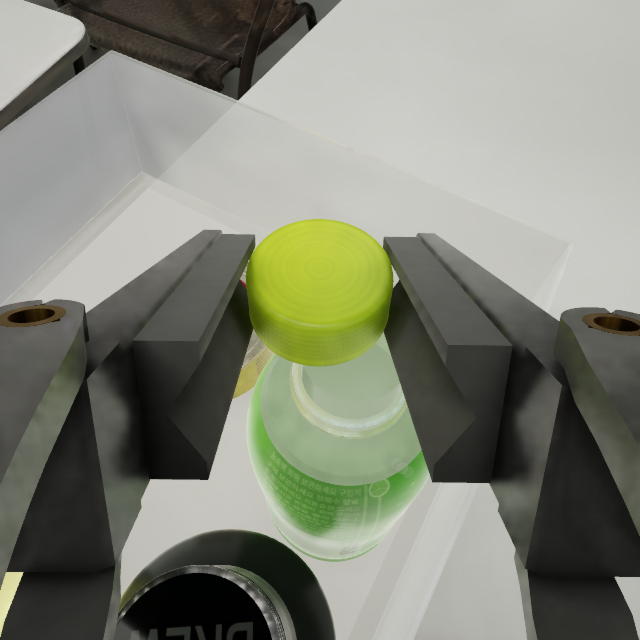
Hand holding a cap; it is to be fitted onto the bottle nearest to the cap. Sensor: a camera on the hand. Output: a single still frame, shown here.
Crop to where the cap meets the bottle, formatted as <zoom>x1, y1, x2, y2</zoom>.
<zoom>160, 130, 500, 470</zoom>
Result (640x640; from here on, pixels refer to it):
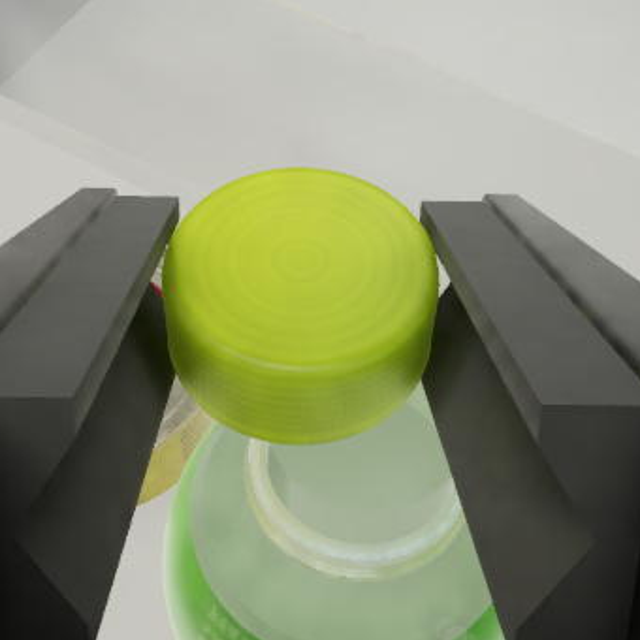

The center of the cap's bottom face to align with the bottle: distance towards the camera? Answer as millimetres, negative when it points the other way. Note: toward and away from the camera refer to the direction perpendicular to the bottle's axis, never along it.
4.3

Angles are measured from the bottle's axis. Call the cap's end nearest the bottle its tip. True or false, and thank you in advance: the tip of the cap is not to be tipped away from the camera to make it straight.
False

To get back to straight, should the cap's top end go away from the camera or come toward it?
Toward

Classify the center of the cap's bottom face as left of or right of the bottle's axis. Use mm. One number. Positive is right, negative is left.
-9.1

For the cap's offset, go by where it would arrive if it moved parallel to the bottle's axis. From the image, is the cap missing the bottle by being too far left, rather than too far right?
Yes

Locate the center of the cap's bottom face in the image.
[299, 332]

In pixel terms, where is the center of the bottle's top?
[368, 413]

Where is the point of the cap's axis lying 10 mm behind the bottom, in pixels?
[300, 277]

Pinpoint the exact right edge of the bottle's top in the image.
[472, 423]

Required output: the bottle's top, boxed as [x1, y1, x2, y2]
[264, 327, 471, 510]

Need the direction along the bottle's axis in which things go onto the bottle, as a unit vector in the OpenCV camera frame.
[-0.02, 0.50, 0.87]

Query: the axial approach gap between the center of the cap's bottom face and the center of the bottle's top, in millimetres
10.9 mm

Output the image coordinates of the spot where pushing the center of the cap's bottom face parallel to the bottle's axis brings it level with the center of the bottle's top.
[298, 377]

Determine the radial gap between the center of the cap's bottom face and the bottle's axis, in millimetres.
10.1 mm
